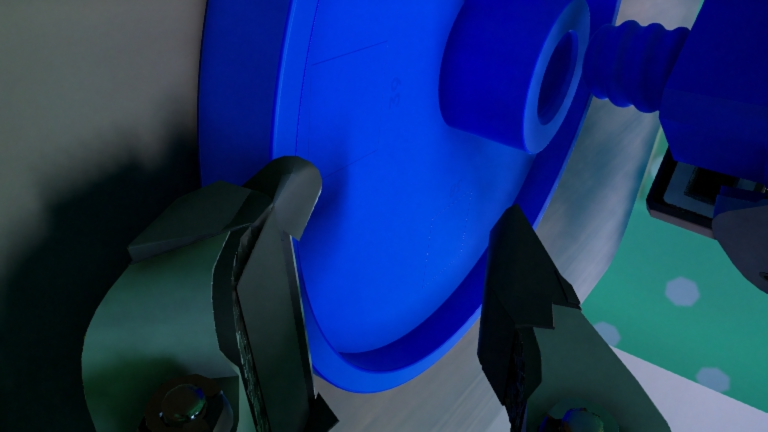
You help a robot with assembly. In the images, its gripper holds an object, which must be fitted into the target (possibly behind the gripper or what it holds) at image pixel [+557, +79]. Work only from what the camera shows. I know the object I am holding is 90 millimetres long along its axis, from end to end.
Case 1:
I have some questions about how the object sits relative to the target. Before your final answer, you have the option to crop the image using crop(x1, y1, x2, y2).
crop(458, 0, 768, 310)
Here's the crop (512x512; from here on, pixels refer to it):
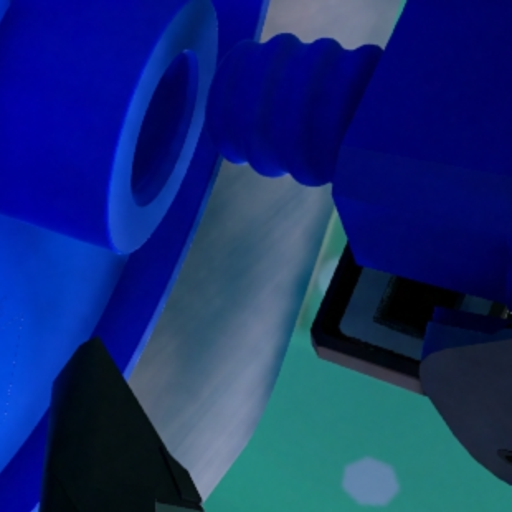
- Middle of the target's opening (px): (164, 130)
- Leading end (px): (226, 94)
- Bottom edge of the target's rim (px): (140, 206)
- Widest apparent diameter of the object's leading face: 114 px
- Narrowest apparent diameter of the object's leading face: 43 px
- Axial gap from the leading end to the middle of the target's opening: 7.7 mm
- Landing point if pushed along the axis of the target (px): (181, 83)
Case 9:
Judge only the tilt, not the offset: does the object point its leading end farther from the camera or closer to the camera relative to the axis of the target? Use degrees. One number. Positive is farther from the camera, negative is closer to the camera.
9
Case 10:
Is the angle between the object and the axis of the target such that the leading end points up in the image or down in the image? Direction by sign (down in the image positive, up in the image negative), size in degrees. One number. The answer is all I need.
3
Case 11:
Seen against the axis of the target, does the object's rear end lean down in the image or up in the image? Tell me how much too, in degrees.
3° up
